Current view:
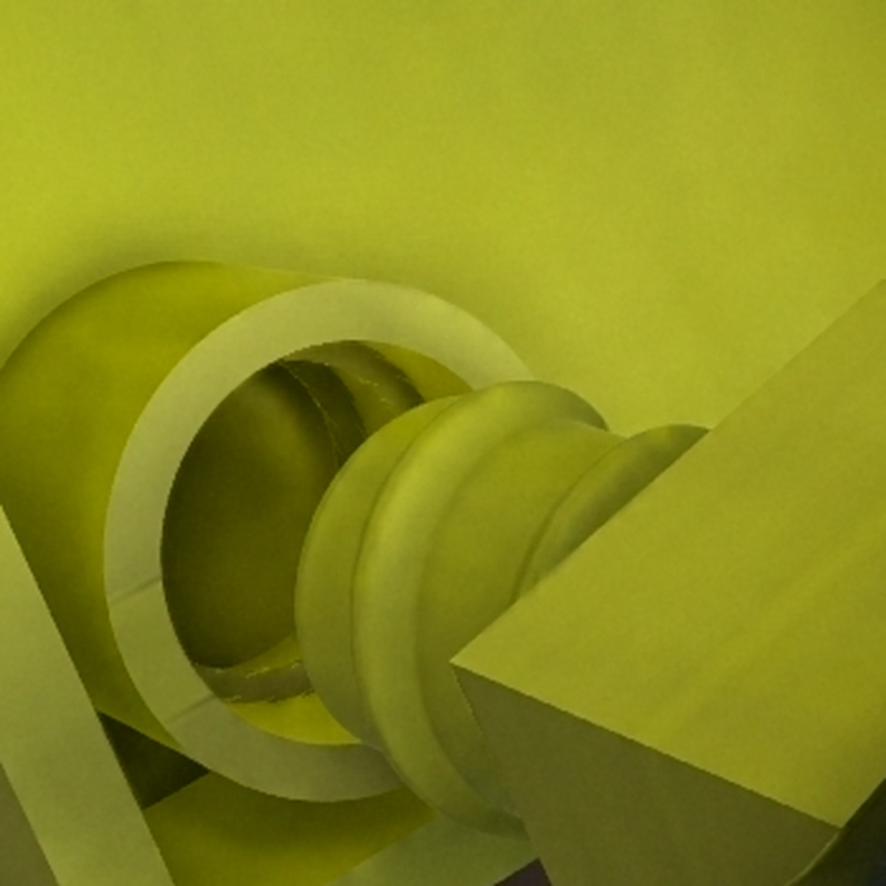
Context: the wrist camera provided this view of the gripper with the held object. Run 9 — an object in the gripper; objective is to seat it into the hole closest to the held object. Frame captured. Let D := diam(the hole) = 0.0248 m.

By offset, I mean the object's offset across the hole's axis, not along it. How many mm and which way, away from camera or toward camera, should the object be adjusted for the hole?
2.8 mm away from the camera.
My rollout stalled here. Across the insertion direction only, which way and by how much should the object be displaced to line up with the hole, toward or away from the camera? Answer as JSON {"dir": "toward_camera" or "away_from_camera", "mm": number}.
{"dir": "away_from_camera", "mm": 2.8}
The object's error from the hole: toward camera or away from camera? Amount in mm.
Toward camera, 2.8 mm.
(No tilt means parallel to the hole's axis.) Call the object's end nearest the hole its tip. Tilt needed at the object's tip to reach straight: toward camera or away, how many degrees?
Away, 13°
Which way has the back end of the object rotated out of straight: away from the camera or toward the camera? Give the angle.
Away from the camera, 13°
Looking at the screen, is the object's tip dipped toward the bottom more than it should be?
No
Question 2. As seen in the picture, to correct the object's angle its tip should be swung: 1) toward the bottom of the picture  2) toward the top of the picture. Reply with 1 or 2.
1
